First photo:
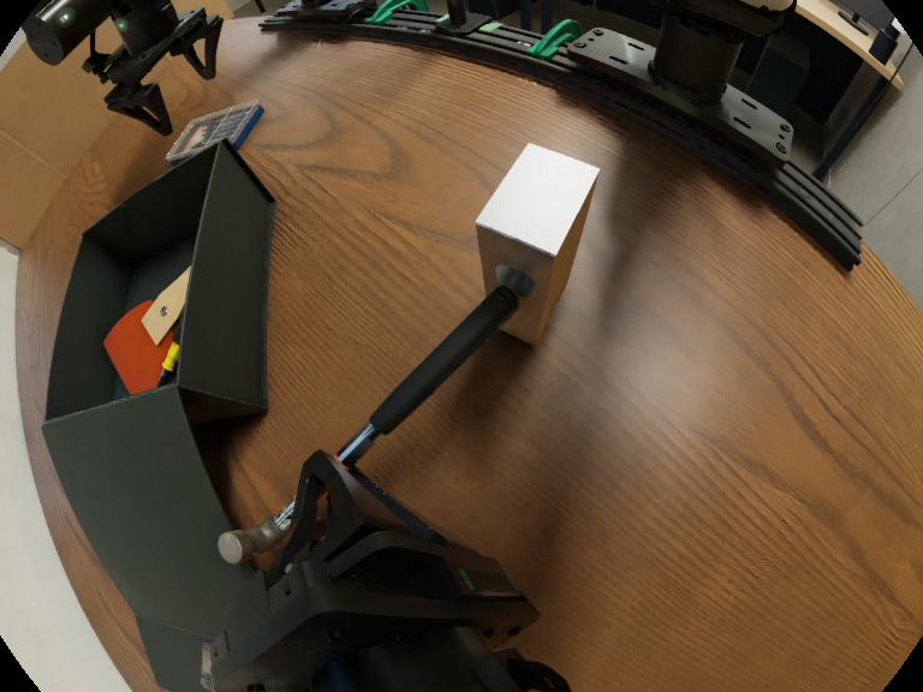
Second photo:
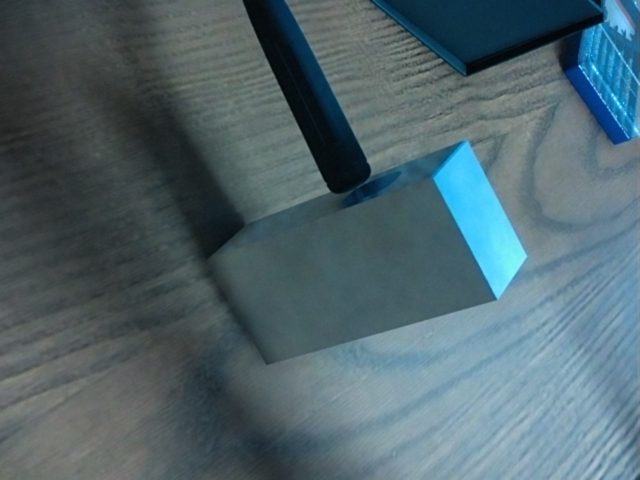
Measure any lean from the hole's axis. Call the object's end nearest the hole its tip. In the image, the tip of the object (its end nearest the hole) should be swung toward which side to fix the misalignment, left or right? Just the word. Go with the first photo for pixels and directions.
left
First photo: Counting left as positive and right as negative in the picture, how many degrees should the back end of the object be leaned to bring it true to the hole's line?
-16°
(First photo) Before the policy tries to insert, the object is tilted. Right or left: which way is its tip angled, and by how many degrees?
Right, 16 degrees
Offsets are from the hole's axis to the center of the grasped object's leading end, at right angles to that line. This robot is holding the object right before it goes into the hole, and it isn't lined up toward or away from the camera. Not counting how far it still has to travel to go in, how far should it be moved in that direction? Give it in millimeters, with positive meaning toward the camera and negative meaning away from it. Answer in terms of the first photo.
+5.8 mm
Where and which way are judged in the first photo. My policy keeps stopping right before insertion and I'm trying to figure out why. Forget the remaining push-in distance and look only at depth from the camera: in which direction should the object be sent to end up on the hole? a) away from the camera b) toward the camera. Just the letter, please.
b
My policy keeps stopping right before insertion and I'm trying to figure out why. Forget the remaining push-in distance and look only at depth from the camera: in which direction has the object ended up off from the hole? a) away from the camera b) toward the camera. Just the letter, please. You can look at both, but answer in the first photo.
a
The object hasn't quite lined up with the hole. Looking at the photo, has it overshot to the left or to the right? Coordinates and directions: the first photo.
It has overshot to the right.
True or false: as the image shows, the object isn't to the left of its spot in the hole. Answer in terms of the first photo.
True
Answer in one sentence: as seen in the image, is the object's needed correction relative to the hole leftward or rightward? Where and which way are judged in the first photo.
Its needed correction is leftward.
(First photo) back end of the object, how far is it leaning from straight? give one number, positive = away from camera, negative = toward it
+14°
